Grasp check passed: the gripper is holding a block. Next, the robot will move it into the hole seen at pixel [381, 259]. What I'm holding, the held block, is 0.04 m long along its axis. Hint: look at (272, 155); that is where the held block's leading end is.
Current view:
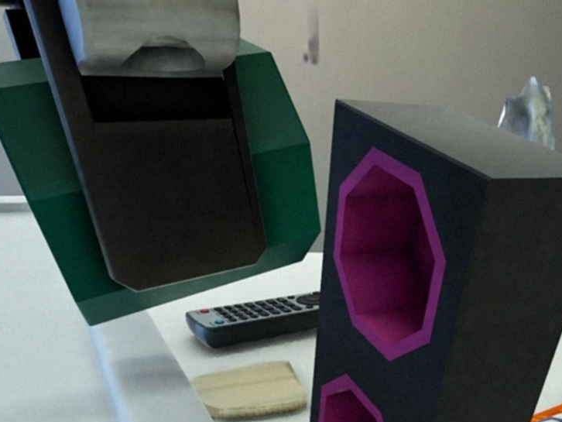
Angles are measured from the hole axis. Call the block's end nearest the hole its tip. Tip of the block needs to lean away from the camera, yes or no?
Yes
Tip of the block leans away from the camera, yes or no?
No
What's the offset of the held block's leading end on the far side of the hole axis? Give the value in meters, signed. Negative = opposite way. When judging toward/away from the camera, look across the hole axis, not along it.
-0.0141
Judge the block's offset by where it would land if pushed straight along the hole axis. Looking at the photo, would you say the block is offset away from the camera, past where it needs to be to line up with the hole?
No
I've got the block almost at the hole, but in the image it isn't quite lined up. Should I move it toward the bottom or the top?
bottom
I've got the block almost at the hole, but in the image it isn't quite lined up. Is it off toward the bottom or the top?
top
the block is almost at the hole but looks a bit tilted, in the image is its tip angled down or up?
its tip is angled up.
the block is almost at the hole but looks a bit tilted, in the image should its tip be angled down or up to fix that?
its tip should be angled down.
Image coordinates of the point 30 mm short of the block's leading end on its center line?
(100, 192)
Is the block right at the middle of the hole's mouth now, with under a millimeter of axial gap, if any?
no
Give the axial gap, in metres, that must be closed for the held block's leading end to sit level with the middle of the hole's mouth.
0.0307 m
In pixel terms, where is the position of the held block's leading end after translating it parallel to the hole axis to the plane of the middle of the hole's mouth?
(408, 156)
